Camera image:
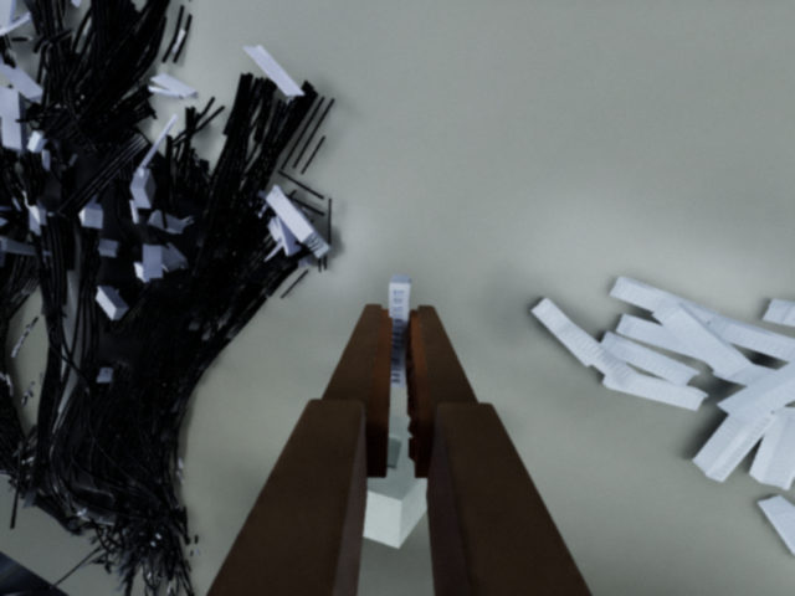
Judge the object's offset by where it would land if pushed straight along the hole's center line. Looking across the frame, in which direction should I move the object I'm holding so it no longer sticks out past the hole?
To the left.
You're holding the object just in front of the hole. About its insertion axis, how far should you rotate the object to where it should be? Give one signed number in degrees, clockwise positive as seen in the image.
+7°
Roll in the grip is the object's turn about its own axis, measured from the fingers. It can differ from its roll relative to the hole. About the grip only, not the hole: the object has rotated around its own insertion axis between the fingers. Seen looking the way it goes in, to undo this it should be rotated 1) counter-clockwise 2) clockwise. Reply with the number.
1
